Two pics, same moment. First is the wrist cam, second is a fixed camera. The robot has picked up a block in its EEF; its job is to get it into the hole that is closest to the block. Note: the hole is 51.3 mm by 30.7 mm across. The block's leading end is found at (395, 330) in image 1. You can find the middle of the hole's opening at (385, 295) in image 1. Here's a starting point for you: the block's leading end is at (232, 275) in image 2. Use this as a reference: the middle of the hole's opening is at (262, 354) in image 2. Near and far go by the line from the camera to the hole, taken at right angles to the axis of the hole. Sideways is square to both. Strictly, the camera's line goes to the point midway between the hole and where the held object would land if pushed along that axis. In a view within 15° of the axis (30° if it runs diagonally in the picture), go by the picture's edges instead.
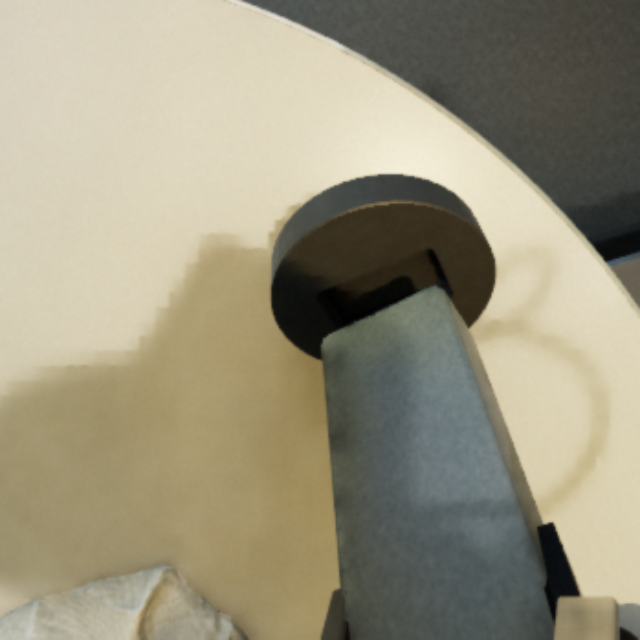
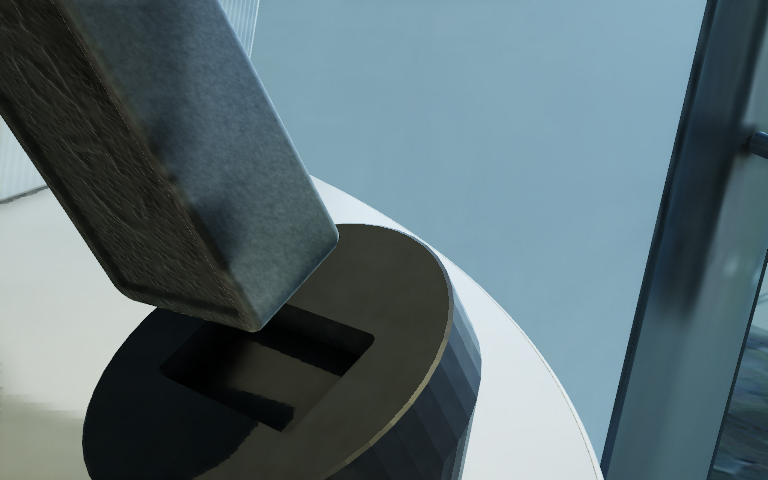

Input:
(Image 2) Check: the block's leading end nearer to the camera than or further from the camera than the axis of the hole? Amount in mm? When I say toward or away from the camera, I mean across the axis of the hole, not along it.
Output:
Further, 0.1 mm
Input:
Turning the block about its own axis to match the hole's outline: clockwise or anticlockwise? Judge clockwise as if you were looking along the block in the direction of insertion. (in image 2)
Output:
Clockwise
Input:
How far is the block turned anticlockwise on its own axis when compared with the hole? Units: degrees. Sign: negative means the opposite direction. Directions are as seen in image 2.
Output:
5.3
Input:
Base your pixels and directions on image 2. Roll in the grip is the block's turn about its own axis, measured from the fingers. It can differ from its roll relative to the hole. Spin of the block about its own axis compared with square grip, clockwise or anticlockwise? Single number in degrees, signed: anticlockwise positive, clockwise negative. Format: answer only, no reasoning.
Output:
6.1
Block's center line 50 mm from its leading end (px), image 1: (424, 457)
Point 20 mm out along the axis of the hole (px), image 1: (394, 332)
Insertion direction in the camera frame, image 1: [-0.13, -0.57, 0.81]
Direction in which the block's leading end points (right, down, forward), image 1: [-0.12, -0.56, 0.82]
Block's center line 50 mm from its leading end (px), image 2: (123, 89)
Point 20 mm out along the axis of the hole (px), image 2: (223, 292)
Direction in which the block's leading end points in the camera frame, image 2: [0.37, 0.75, 0.54]
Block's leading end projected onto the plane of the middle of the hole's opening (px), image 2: (275, 346)
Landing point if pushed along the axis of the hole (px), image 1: (385, 288)
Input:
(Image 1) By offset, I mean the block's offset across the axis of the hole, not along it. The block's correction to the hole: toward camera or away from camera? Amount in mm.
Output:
Away from camera, 3.7 mm.
